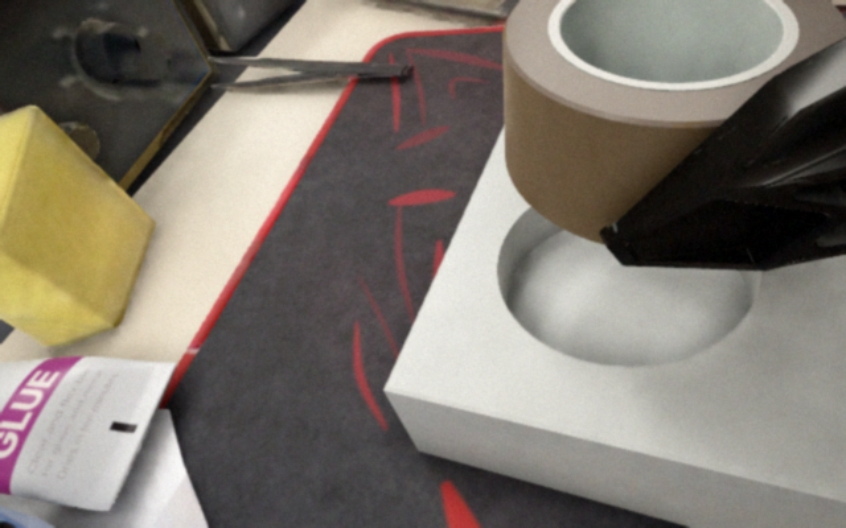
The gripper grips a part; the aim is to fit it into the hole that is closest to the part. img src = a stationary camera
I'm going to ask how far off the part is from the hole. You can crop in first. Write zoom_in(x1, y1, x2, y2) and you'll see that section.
zoom_in(346, 0, 846, 500)
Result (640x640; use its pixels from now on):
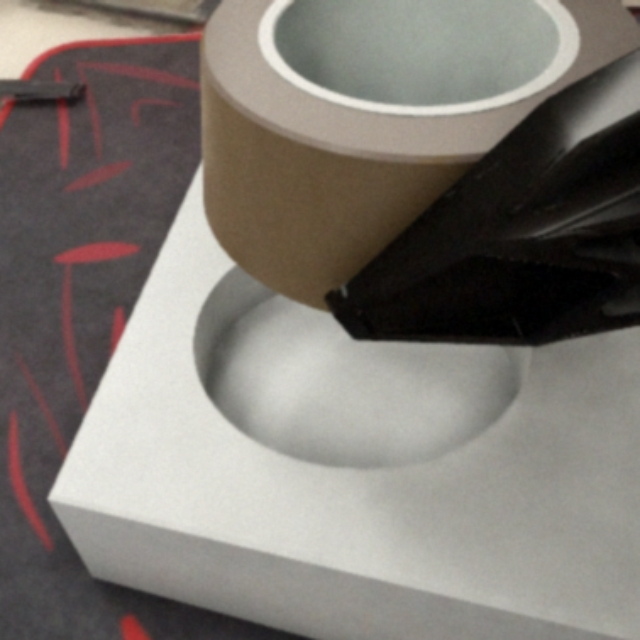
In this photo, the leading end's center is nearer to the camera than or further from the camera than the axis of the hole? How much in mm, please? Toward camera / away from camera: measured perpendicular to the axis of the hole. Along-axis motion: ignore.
0.5 mm nearer
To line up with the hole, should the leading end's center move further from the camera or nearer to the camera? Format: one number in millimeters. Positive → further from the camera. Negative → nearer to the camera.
+0.5
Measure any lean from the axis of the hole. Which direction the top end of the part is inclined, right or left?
It is inclined to the right.
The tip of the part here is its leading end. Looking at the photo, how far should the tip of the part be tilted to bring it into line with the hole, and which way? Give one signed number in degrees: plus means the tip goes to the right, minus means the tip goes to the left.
7°
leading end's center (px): [379, 195]
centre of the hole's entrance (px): [351, 330]
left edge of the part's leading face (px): [204, 187]
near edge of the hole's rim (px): [349, 468]
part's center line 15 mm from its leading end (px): [397, 101]
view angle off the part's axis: 51 degrees
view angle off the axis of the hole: 41 degrees
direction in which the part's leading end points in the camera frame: [0.12, 0.65, 0.75]
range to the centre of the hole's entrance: 14.1 cm
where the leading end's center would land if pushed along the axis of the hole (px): [376, 332]
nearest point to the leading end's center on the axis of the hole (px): [349, 194]
